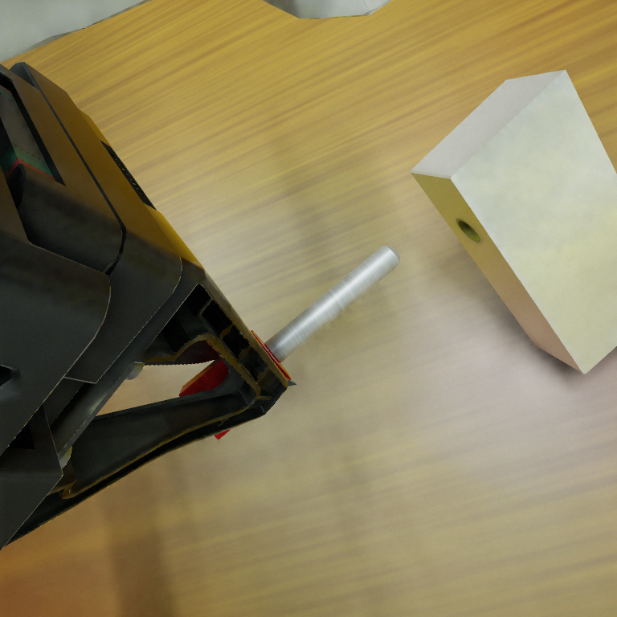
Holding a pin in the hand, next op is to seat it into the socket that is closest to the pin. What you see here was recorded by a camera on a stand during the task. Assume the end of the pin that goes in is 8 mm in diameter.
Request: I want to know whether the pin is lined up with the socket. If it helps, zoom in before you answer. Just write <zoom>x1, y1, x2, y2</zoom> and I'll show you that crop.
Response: <zoom>320, 130, 510, 320</zoom>
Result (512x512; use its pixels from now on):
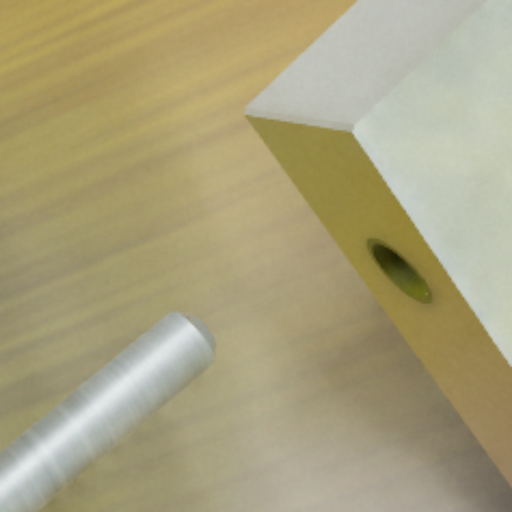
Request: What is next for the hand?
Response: Swing the pin's back end 3° toward the bottom of the picture and 8° further from the camera, pivoting on its leading end. Shift the pin 10.7 mm toward the bottom of the picture and 2.8 mm further from the camera. Then slide it straight in.
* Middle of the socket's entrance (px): [399, 271]
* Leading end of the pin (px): [201, 330]
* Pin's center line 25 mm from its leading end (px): [38, 465]
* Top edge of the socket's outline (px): [373, 244]
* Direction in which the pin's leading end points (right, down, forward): [0.77, -0.63, 0.08]
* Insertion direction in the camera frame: [0.73, -0.68, -0.05]
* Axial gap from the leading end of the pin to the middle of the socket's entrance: 21.9 mm
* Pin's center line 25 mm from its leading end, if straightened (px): [45, 476]
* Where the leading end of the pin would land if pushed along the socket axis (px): [340, 200]
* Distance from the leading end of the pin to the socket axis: 11.1 mm
